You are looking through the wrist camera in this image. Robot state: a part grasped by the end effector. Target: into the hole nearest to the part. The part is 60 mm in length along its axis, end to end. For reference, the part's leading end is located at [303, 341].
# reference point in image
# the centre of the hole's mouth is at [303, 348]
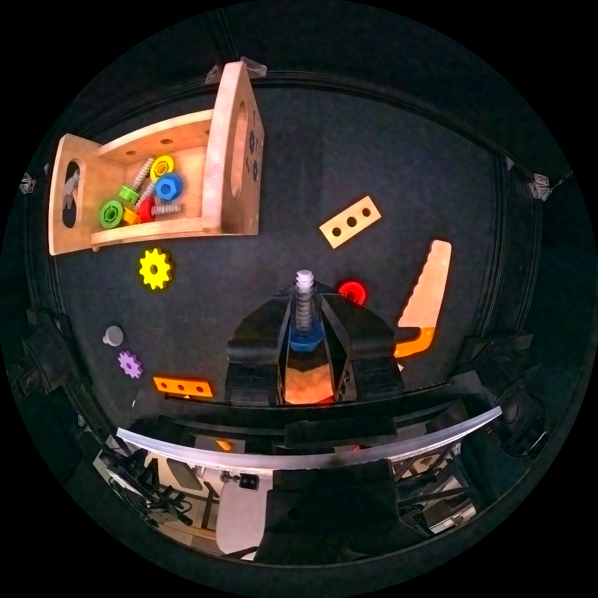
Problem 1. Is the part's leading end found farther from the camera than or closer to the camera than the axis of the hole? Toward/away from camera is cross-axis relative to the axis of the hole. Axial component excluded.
closer
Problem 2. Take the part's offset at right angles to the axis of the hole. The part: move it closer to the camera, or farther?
Farther
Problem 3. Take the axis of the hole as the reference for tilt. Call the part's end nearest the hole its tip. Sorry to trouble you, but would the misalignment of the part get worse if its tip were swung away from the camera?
Yes
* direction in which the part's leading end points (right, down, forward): [-0.01, 0.86, 0.51]
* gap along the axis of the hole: 9.1 mm
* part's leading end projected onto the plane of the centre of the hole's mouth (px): [303, 350]
